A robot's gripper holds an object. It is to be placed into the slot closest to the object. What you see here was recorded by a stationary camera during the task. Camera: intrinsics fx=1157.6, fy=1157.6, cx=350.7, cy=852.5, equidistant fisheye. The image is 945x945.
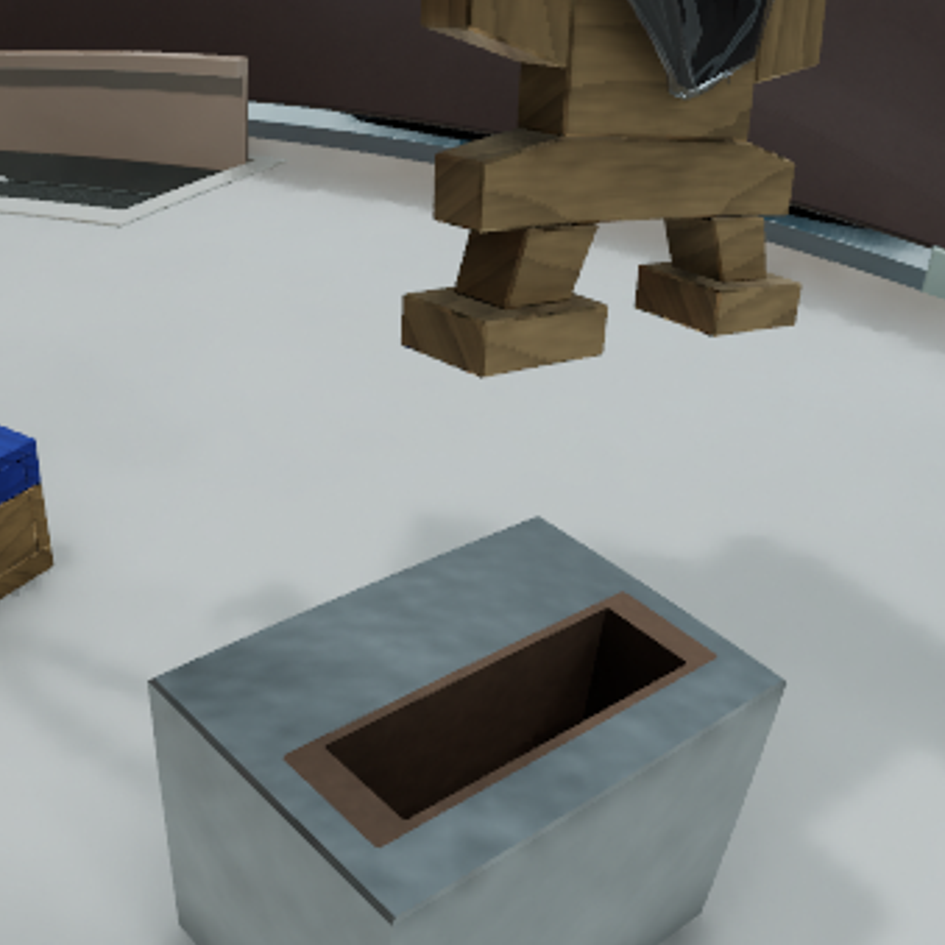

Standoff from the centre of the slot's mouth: 52 mm

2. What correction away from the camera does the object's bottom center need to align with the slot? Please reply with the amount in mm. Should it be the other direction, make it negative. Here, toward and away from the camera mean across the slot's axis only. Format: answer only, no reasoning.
4

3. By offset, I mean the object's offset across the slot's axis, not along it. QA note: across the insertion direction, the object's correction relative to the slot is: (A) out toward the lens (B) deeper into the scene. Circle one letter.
B
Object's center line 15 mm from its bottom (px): (635, 183)

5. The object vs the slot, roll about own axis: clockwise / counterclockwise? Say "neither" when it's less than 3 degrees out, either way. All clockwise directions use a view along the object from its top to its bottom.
neither
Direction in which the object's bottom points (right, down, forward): [-0.01, 0.74, 0.67]

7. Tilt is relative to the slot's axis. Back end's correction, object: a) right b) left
a

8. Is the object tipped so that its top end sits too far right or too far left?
left

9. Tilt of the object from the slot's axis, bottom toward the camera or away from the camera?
Toward

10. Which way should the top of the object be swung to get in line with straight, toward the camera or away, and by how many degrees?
Toward the camera, 5.4°
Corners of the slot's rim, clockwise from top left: (323, 746), (607, 607), (688, 663), (404, 821)
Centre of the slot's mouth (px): (518, 700)
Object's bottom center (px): (619, 330)
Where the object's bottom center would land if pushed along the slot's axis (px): (550, 725)
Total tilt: 5.9 degrees
